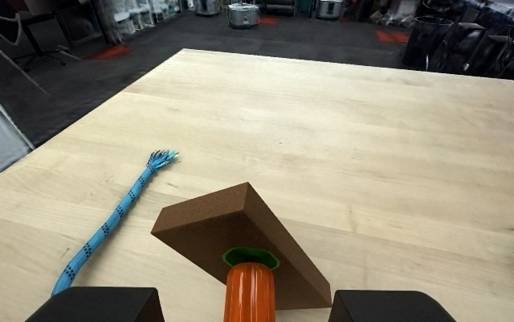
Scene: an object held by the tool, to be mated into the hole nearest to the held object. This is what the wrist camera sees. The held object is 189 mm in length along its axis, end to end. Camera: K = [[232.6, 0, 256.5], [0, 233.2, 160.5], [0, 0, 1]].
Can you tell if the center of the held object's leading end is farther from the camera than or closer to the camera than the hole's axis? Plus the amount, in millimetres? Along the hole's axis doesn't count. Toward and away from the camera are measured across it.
3.6 mm farther
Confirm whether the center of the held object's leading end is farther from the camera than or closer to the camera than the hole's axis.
farther
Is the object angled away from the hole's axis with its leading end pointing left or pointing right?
left
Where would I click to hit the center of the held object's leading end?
(250, 268)
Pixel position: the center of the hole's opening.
(250, 260)
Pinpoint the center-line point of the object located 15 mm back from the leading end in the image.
(250, 293)
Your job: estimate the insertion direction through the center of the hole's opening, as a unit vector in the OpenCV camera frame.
[0.10, -0.67, 0.73]
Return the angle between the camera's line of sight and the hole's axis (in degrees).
66
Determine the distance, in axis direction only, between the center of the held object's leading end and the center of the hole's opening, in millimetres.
3.2
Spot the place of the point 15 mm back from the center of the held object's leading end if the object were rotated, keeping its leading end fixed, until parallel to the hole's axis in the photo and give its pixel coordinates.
(247, 293)
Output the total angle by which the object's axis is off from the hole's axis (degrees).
6
